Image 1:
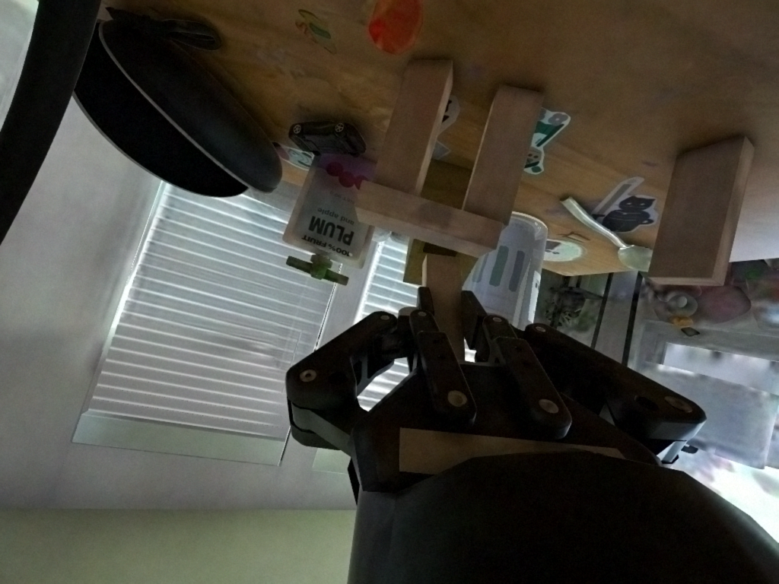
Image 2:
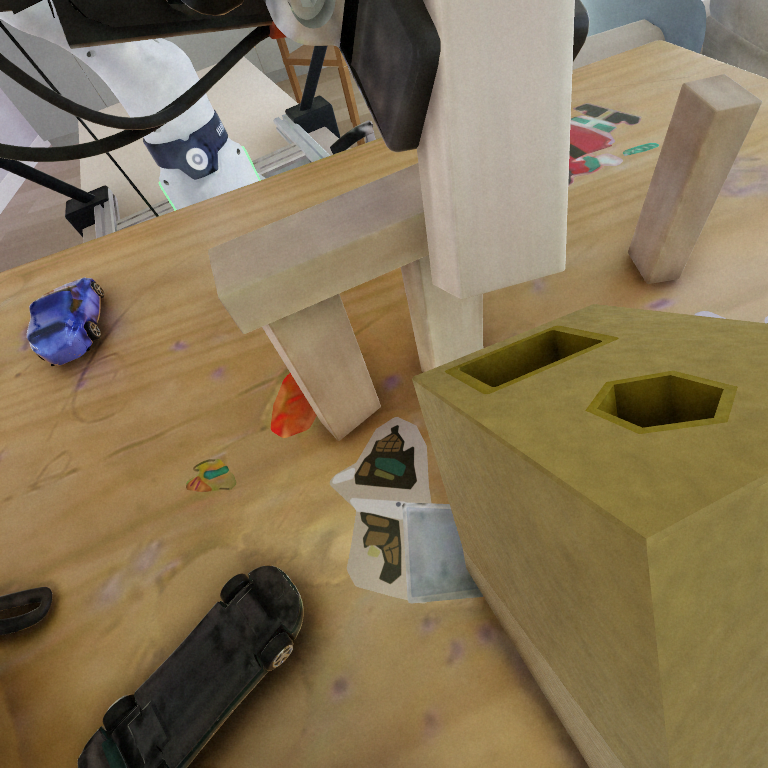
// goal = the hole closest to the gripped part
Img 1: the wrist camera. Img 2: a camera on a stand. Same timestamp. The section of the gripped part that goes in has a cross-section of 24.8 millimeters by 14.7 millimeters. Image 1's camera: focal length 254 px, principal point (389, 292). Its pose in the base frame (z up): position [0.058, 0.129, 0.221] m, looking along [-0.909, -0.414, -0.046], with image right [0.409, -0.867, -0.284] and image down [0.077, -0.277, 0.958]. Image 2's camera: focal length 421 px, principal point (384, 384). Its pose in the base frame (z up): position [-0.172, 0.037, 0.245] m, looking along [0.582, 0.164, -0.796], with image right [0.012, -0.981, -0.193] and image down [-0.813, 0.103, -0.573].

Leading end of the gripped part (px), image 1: (441, 260)
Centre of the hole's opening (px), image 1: (441, 247)
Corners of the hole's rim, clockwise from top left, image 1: (427, 236), (461, 242), (454, 257), (422, 251)
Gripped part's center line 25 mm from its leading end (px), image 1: (441, 291)
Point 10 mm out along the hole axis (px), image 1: (441, 256)
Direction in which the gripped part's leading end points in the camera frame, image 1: [0.08, -0.90, 0.42]
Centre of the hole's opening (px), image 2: (526, 355)
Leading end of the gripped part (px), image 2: (496, 278)
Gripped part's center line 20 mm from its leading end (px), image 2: (492, 179)
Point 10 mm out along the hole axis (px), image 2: (518, 313)
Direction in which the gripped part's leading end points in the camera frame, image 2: [0.17, 0.86, 0.48]
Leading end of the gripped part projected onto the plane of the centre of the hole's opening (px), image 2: (511, 353)
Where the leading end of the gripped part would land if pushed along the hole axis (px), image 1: (441, 243)
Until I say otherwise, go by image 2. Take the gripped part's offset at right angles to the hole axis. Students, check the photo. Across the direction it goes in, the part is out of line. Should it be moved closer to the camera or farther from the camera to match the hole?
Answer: Closer
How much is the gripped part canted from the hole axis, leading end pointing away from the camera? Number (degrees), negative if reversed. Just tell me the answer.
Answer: +6
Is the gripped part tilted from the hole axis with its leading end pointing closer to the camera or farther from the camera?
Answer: Farther
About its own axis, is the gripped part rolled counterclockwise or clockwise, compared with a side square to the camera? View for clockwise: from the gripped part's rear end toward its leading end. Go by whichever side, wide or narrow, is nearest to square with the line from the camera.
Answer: Counterclockwise
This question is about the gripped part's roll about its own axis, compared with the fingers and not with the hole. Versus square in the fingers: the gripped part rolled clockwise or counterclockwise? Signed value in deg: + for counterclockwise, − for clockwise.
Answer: -5
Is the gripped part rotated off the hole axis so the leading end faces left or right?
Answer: Left
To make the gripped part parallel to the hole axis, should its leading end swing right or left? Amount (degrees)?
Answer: 9 deg right
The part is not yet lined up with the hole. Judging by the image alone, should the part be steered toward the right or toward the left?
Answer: Toward the right
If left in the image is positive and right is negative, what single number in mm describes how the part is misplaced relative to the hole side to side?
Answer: +3.0 mm
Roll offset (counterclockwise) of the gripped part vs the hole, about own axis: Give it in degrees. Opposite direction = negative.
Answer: -1
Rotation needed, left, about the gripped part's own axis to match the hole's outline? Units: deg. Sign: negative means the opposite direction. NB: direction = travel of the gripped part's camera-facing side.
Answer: -1
